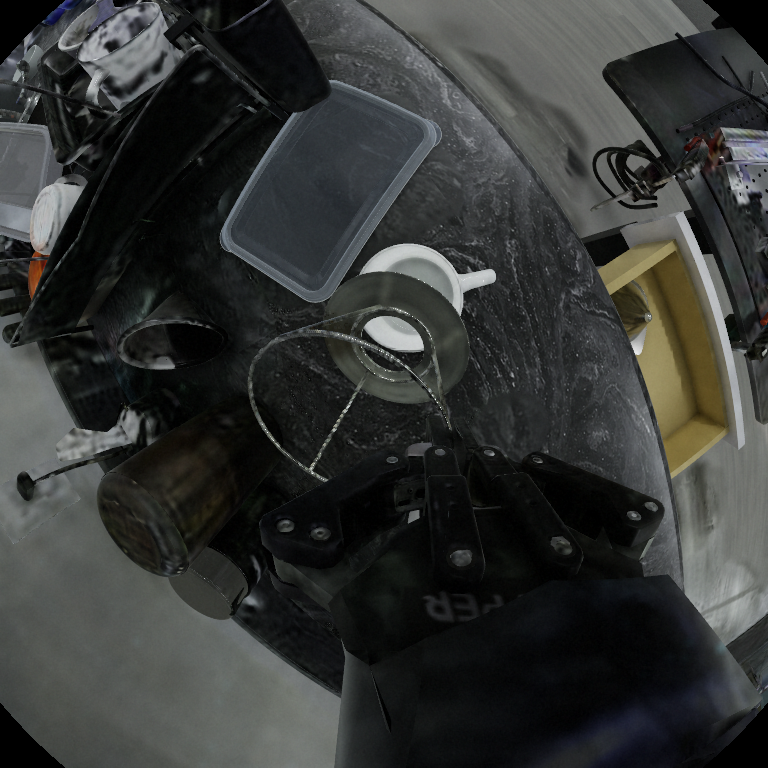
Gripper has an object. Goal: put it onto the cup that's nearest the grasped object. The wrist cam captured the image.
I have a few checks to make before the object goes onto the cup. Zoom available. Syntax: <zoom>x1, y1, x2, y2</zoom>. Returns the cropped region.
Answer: <zoom>180, 250, 520, 590</zoom>
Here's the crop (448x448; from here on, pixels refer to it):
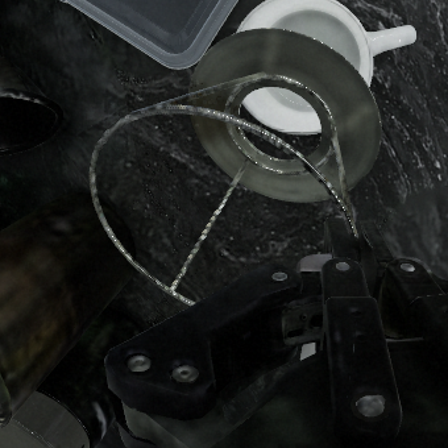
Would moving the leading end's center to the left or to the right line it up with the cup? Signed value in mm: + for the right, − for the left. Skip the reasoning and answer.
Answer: +7.7
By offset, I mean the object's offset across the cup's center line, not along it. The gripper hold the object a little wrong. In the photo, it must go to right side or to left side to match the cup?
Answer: Right side
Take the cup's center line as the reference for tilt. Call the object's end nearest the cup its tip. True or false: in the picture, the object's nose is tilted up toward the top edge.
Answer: True
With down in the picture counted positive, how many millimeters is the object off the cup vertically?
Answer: 28.9 mm
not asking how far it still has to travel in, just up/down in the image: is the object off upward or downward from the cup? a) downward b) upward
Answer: a
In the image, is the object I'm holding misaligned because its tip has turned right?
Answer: Yes
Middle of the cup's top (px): (300, 63)
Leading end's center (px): (279, 124)
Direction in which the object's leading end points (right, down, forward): [0.33, -0.61, 0.72]
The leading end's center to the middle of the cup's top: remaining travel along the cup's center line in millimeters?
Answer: Can't tell exactly when looking along the axis: probably 16 to 42 mm. A look from the side would settle it.
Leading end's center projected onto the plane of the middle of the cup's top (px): (285, 116)
